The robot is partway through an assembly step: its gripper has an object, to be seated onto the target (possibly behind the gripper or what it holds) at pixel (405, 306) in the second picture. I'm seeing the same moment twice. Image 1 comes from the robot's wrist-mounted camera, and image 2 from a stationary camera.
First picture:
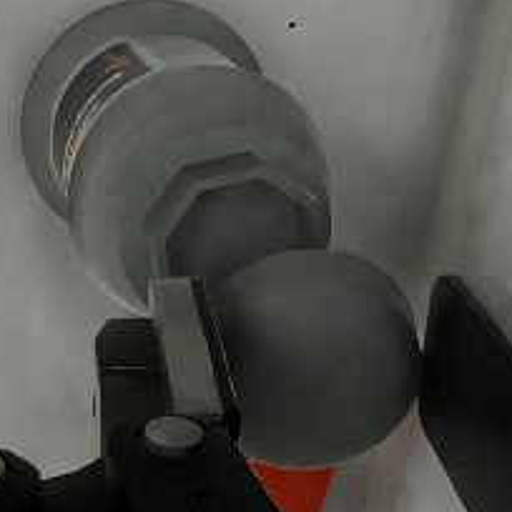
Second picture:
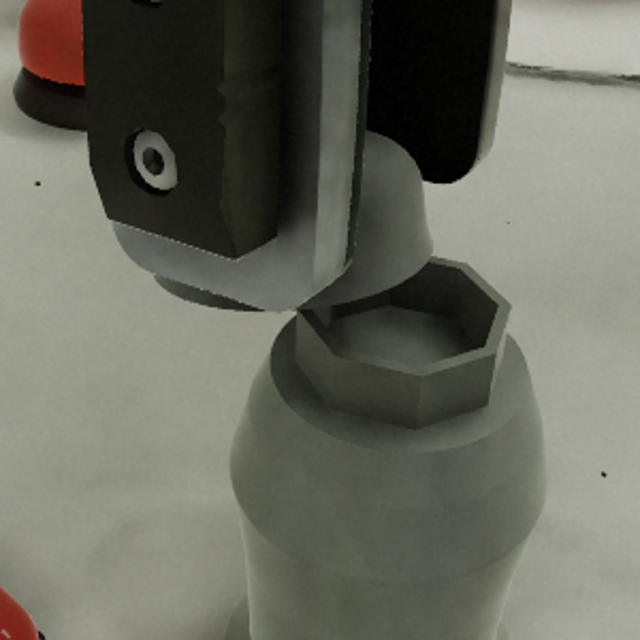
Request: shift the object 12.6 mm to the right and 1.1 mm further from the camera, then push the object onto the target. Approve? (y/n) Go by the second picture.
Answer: No. Tilt the object's tail end 7° to the right and 10° nearer to the camera, pivoting on its leading end. Then make that move, and push it straight on.
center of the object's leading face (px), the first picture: [300, 347]
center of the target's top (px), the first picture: [240, 253]
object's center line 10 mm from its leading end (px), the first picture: [314, 393]
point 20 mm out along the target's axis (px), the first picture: [283, 311]
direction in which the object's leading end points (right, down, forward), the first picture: [-0.02, -0.54, 0.84]
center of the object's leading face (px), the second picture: [291, 249]
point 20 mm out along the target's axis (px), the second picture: [422, 143]
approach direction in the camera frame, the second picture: [-0.06, 0.82, 0.57]
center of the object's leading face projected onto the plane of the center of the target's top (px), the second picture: [290, 305]
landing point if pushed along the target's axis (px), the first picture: [284, 325]
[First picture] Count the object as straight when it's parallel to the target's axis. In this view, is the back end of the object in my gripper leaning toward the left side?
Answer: Yes
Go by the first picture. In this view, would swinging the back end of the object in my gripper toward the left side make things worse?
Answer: Yes
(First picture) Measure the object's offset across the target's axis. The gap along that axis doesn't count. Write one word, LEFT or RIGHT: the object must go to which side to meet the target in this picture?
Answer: LEFT
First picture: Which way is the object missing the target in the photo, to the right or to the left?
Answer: It's missing it to the right.
